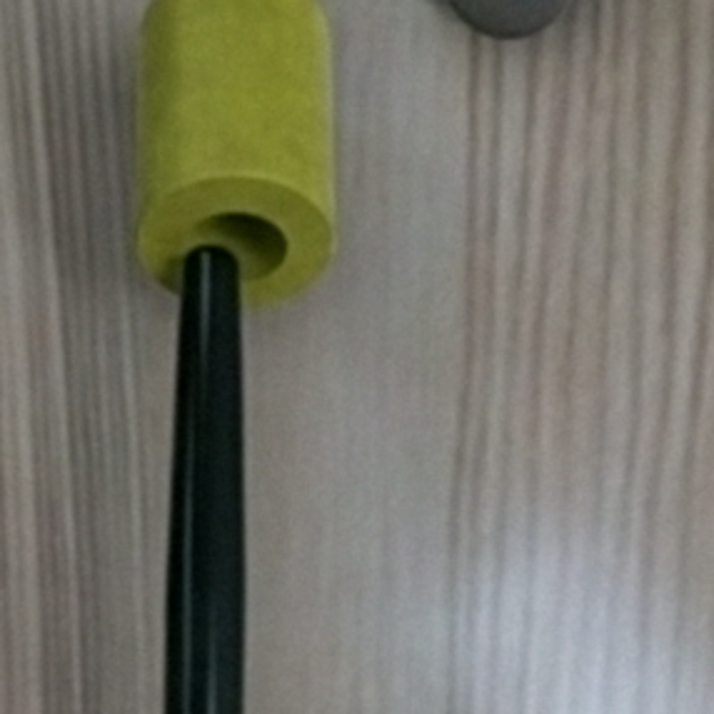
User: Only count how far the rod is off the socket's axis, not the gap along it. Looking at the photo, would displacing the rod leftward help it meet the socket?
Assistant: No
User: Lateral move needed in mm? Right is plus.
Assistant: 3.2 mm
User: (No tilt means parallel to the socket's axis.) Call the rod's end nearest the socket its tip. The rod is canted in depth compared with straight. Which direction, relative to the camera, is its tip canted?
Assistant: Toward the camera
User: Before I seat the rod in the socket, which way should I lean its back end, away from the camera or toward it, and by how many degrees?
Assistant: Toward the camera, by 12 degrees.
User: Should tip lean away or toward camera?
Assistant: away
